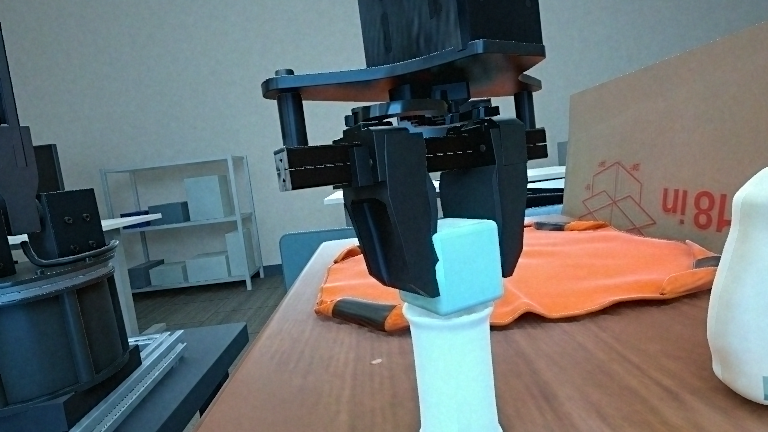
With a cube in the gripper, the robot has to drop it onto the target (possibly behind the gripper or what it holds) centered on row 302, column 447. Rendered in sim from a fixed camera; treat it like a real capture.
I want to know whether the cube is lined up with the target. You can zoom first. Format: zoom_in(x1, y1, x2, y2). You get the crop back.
zoom_in(370, 140, 570, 340)
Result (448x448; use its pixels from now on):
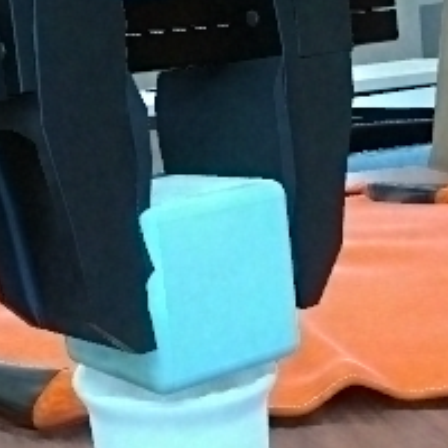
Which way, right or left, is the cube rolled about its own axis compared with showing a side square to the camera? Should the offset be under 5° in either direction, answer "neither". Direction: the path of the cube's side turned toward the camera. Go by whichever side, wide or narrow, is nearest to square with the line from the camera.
right
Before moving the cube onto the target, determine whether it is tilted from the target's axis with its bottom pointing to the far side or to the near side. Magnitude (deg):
1° to the near side
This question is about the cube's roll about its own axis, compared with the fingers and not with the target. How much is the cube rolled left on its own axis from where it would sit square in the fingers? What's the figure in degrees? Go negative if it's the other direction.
3
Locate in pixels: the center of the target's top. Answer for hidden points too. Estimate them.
(172, 364)
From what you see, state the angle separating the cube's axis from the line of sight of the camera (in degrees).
73
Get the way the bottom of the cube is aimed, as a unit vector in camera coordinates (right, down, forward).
[0.12, 0.99, 0.10]
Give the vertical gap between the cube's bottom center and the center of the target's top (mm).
1
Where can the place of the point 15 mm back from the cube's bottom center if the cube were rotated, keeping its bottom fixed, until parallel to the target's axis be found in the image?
(170, 257)
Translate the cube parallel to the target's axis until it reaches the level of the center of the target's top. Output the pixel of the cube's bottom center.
(181, 367)
